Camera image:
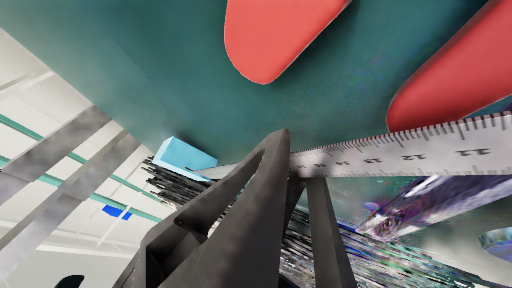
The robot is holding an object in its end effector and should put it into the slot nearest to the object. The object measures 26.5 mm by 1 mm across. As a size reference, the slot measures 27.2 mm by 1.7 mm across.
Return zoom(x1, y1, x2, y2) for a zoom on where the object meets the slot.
zoom(150, 120, 250, 220)
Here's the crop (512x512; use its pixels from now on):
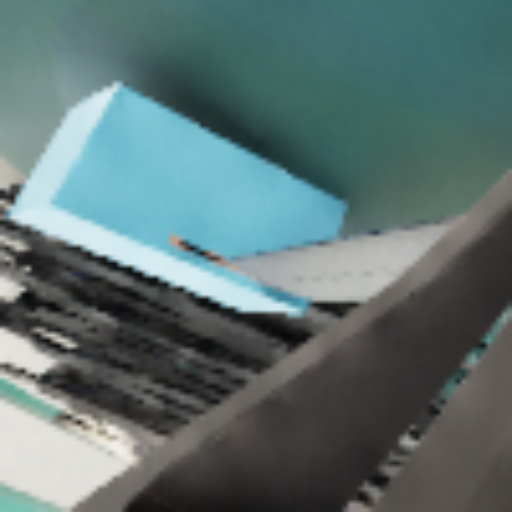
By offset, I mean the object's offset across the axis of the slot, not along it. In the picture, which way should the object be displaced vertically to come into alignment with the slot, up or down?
Up
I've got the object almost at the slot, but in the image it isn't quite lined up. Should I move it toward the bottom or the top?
top
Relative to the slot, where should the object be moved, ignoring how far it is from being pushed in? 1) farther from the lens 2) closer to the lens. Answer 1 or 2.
2
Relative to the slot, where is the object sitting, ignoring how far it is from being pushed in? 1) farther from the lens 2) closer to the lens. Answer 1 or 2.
1
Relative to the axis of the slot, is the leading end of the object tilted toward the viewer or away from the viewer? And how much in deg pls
10.3° away
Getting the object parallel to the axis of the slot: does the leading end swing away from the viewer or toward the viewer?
toward
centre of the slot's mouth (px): [227, 264]
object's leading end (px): [263, 281]
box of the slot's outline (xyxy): [178, 240, 272, 285]
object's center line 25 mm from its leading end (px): [293, 278]
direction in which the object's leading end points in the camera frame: [-0.57, 0.18, 0.80]
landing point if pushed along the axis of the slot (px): [256, 281]
